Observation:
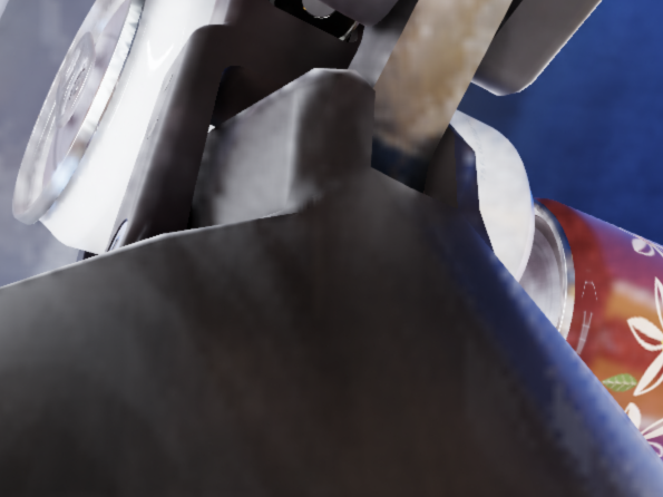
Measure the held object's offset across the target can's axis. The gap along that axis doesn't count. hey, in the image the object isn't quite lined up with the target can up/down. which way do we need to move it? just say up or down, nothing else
down
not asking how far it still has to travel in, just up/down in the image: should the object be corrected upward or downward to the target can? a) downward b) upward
a
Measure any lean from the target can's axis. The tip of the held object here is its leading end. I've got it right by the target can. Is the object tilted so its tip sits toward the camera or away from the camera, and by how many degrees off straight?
Tip away from the camera, 4°
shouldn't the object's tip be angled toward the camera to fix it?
yes
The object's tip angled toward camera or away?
away
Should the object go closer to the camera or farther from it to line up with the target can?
Closer
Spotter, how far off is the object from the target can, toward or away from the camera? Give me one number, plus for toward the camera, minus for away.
-10.1 mm
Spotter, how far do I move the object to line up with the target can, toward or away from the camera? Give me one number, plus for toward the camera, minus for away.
+10.1 mm
